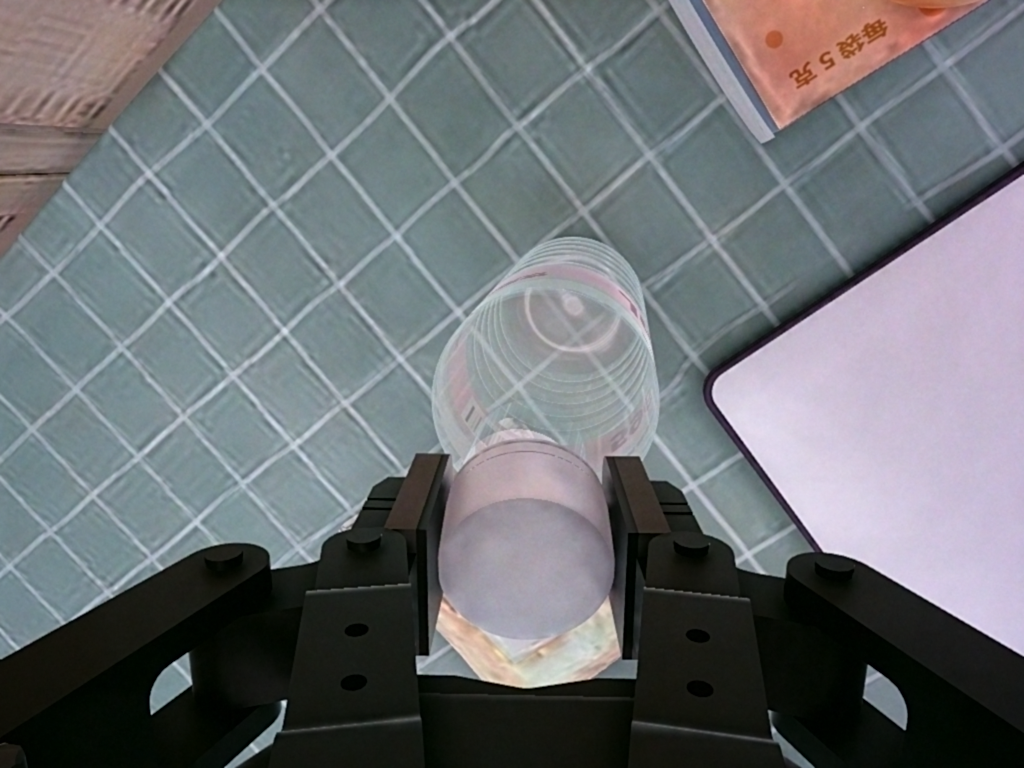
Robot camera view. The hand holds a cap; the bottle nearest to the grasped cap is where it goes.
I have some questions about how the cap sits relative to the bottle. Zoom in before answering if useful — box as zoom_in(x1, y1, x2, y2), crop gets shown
zoom_in(360, 330, 630, 600)
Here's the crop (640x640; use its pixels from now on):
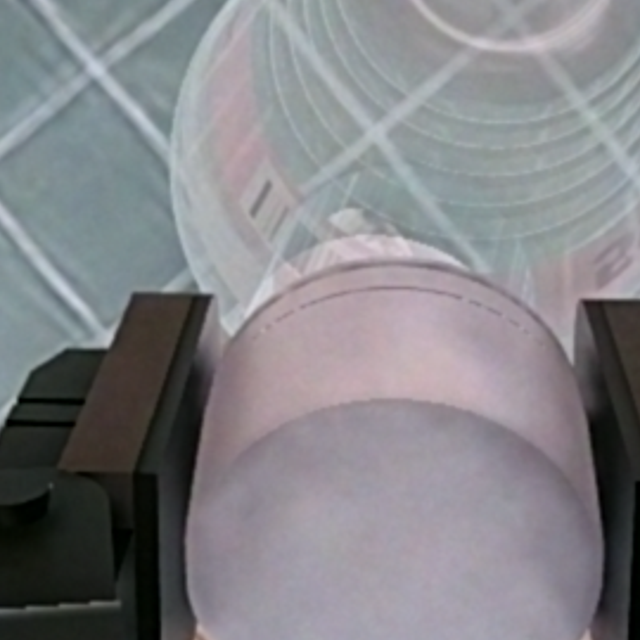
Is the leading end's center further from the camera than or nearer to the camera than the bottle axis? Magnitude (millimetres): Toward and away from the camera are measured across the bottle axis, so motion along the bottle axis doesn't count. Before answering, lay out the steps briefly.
Leading end at (394, 419), bottle at (377, 372)
Gap along the axis ≈ 13.3 mm
Pushed straight on, it lands at (411, 356)
Its miss has a component of 24.1 px nearer to the camera
Scale that way ≈ 10.28 px/mm
Offset = 24.1 / 10.28 = 2.3 mm
Final answer: nearer, 2.3 mm
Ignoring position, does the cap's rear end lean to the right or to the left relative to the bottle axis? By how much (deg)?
right, 8°
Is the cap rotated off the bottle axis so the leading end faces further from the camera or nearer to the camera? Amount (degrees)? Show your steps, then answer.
Leading end at (394, 419)
20 mm back along its center line: (393, 569)
If it were straight, that would be at (364, 535)
The difference has a component of 26.6 px further from the camera
At about 12.25 px/mm, that's 26.6 / 12.25 = 2.2 mm
Its rear end leans asin(2.2 / 20) = 6° that way, so its leading end points nearer to the camera
Final answer: nearer, 6°
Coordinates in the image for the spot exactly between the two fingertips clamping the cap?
(395, 435)
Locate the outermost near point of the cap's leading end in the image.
(442, 260)
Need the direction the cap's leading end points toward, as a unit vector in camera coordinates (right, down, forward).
[0.02, -0.41, 0.91]
